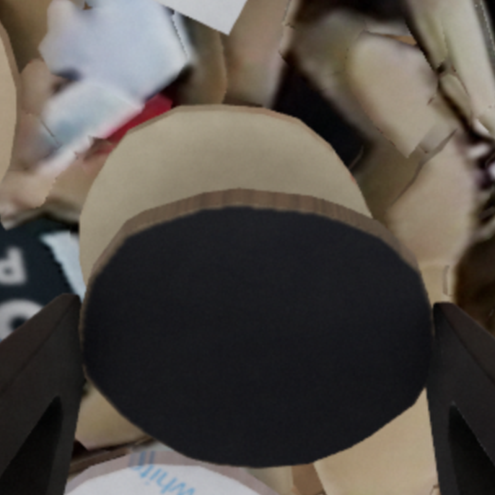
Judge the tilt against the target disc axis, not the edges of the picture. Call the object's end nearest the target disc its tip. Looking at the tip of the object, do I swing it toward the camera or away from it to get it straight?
Away
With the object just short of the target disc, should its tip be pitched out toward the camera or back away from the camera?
Back away from the camera
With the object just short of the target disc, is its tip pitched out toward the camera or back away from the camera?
Out toward the camera
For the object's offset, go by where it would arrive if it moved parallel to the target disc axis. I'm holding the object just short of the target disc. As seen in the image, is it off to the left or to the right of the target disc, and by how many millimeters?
To the right, 6 mm
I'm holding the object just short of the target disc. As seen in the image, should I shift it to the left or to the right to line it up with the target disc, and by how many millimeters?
To the left, 6 mm
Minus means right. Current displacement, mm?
-6 mm
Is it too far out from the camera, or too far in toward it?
Too far in toward the camera, 5 mm.
